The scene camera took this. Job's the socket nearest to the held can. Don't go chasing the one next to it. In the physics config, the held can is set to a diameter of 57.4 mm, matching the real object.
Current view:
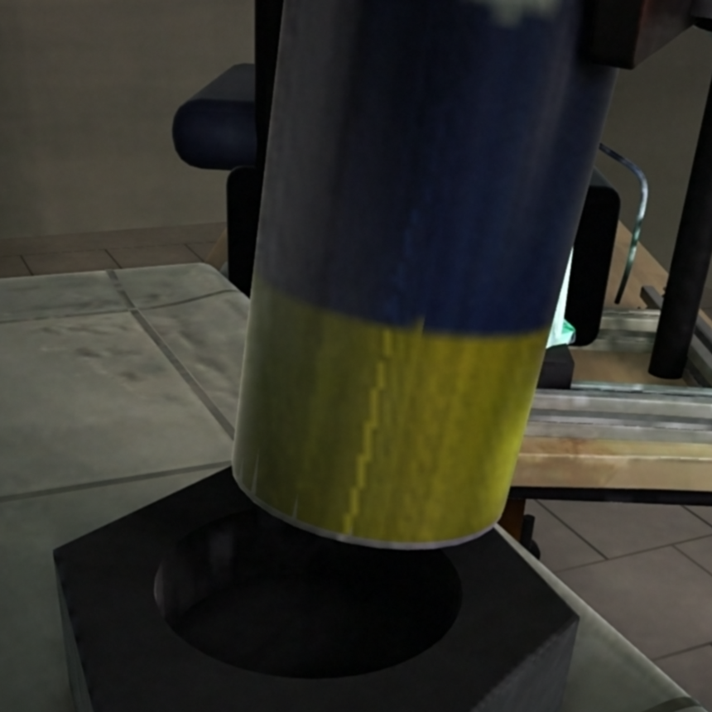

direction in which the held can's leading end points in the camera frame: [-0.16, 0.87, 0.47]
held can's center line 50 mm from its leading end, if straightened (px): [384, 242]
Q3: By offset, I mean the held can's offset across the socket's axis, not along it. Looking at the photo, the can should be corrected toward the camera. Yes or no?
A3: Yes
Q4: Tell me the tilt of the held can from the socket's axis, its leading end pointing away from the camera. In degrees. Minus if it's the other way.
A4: -3
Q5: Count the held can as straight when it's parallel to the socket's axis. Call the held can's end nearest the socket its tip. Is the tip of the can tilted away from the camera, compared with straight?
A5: No
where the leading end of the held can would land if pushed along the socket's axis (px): [363, 543]
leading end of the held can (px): [368, 481]
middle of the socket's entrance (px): [309, 579]
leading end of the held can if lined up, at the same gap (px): [312, 515]
